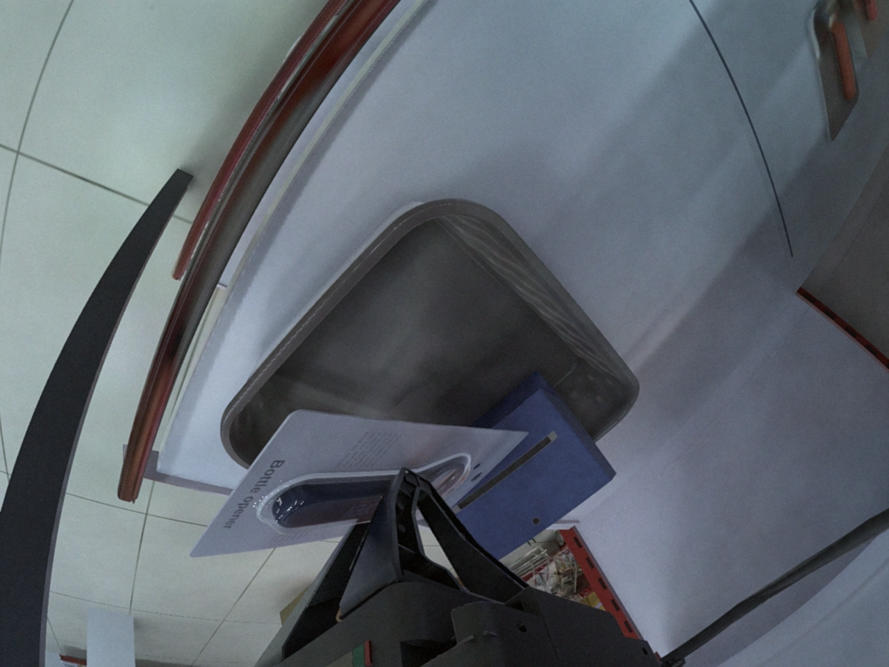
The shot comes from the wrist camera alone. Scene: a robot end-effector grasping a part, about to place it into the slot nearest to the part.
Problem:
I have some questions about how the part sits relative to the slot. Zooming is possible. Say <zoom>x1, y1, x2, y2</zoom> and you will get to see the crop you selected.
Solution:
<zoom>170, 187, 650, 667</zoom>
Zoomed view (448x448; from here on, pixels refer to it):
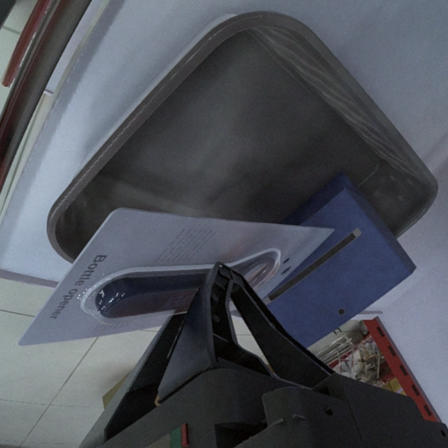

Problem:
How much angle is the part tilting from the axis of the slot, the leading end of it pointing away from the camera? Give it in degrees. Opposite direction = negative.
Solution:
-4.2

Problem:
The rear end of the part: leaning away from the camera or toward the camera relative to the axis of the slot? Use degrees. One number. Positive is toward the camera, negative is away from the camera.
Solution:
-4.2

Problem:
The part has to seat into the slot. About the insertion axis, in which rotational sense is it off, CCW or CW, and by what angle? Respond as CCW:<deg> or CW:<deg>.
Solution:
CCW:5.5

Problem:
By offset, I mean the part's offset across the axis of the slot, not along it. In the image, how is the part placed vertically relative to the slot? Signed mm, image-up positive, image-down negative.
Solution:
+2.0 mm

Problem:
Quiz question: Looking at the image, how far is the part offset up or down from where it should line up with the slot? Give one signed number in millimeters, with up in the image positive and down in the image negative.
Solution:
+2.0 mm

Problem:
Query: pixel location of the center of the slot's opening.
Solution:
(310, 268)

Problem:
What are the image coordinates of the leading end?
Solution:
(293, 269)

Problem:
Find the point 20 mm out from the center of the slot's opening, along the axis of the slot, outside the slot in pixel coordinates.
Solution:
(301, 270)

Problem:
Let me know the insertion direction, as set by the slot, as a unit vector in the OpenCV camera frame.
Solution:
[0.43, 0.24, 0.87]

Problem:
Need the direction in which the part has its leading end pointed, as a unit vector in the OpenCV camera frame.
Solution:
[0.49, 0.22, 0.84]

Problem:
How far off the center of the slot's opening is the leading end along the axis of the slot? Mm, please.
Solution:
32.0 mm

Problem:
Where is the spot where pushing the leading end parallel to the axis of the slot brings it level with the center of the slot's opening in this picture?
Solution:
(310, 266)

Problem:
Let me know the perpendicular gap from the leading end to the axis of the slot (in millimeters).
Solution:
2.0
